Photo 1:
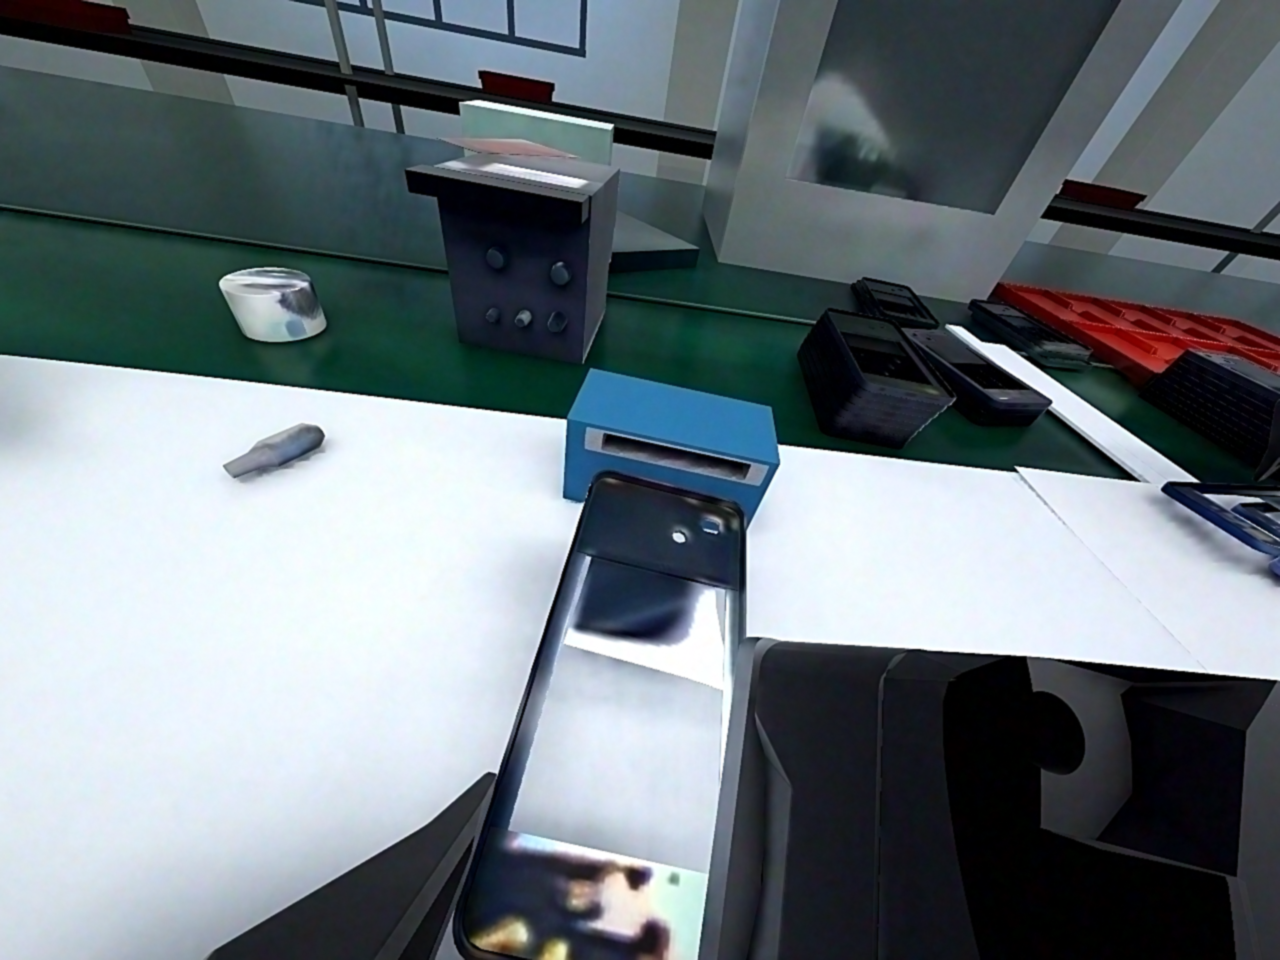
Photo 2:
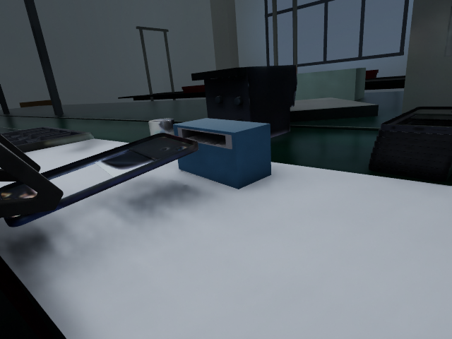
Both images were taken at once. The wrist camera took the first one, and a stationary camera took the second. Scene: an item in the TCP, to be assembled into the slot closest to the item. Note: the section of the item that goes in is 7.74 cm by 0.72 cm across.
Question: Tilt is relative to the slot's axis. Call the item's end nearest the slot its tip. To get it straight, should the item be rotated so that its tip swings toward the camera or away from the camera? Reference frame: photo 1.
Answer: Away from the camera
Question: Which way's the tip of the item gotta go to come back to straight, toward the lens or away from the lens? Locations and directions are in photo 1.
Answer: Away
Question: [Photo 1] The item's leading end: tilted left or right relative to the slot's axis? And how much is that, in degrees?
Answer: Right, 1 degree
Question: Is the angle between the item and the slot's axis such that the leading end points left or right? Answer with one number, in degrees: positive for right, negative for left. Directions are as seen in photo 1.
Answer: 1
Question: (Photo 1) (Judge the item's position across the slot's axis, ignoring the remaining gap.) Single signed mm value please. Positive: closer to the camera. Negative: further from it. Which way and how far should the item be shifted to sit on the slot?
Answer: -3.0
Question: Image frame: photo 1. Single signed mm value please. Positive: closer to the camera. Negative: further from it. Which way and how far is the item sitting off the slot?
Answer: 3.0
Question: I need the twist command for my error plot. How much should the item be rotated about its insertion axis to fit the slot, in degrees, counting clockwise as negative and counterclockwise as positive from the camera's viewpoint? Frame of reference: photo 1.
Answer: 3°
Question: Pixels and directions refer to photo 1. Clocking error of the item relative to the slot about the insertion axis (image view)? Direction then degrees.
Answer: CW 3 deg
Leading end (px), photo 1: (670, 488)
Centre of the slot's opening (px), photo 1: (675, 457)
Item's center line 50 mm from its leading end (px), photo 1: (656, 576)
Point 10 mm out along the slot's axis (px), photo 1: (673, 468)
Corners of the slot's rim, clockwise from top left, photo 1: (603, 432), (751, 464), (744, 481), (600, 450)
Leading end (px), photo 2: (180, 139)
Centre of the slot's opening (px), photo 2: (201, 137)
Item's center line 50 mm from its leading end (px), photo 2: (139, 154)
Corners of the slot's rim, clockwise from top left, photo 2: (181, 129), (225, 135), (226, 147), (182, 138)
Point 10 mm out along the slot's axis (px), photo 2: (195, 138)
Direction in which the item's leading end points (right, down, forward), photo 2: [0.73, -0.37, 0.58]
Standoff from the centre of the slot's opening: 29.2 mm
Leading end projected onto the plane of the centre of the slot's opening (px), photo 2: (201, 134)
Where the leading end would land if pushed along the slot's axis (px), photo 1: (674, 452)
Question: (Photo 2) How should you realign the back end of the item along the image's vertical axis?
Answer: Tilt it up
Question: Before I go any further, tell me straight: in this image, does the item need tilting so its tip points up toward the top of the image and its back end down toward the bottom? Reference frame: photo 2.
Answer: No
